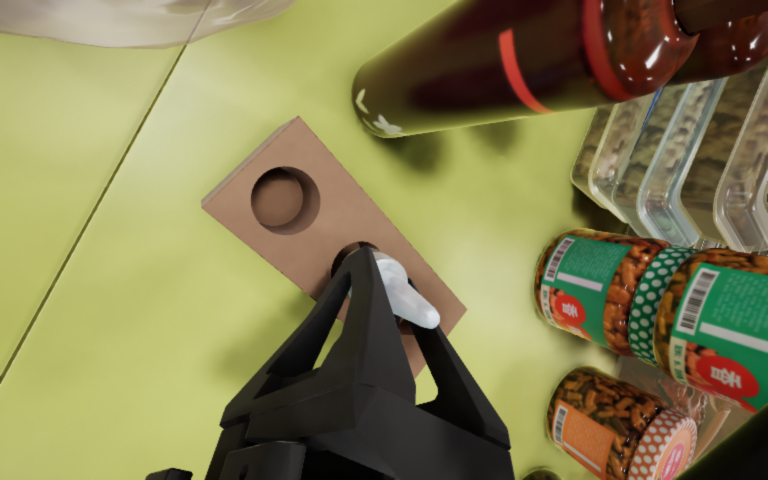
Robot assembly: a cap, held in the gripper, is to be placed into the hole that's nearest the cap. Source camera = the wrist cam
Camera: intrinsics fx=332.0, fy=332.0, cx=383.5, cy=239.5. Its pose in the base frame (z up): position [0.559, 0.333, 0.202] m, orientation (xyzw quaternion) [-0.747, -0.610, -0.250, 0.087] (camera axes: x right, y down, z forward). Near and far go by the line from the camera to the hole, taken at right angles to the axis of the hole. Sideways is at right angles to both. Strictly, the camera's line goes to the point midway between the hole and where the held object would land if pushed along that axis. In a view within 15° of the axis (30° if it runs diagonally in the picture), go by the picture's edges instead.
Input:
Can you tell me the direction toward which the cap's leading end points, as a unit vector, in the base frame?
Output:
[-0.03, 0.01, -1.00]
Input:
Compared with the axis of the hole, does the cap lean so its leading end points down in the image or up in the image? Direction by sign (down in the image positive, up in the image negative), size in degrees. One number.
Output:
-1
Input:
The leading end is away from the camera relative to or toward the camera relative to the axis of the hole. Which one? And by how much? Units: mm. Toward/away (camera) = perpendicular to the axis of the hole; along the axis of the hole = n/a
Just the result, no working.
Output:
toward, 3.2 mm
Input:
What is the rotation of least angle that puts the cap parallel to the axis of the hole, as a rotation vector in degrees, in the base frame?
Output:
[0, -1, 0]
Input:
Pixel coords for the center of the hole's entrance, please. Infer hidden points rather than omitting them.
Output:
(359, 270)
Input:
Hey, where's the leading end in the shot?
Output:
(363, 273)
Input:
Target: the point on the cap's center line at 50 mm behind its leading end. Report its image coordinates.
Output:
(419, 312)
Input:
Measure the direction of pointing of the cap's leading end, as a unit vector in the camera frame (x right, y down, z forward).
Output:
[-0.47, -0.20, 0.86]
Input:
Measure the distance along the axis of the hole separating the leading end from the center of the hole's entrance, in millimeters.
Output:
11.7 mm
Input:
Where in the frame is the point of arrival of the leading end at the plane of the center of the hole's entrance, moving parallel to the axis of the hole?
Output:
(354, 268)
